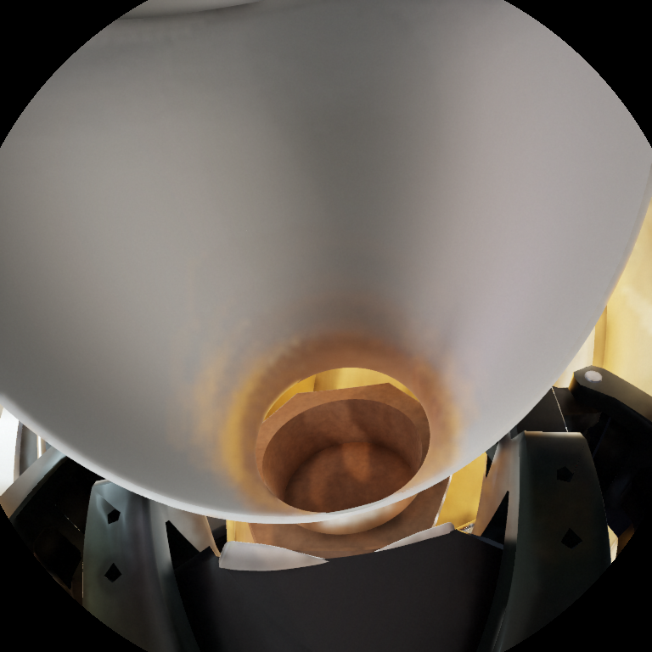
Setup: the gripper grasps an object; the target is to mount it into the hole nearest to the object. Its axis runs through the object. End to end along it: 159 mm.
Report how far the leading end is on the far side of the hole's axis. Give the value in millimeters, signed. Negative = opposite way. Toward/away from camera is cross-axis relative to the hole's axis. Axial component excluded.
-11.0
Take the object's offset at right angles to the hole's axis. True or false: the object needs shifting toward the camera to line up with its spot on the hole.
False
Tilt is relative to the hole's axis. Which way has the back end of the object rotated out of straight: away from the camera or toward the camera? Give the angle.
Toward the camera, 23°
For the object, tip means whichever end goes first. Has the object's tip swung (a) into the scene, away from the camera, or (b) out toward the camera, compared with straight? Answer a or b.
a
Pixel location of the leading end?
(342, 441)
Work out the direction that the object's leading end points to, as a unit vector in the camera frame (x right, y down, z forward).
[0.15, 0.72, 0.67]
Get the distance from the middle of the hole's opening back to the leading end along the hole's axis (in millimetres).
15.6 mm
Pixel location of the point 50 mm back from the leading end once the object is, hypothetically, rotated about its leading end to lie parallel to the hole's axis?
(320, 328)
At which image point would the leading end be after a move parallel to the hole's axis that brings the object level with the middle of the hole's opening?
(346, 464)
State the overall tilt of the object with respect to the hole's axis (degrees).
23 degrees
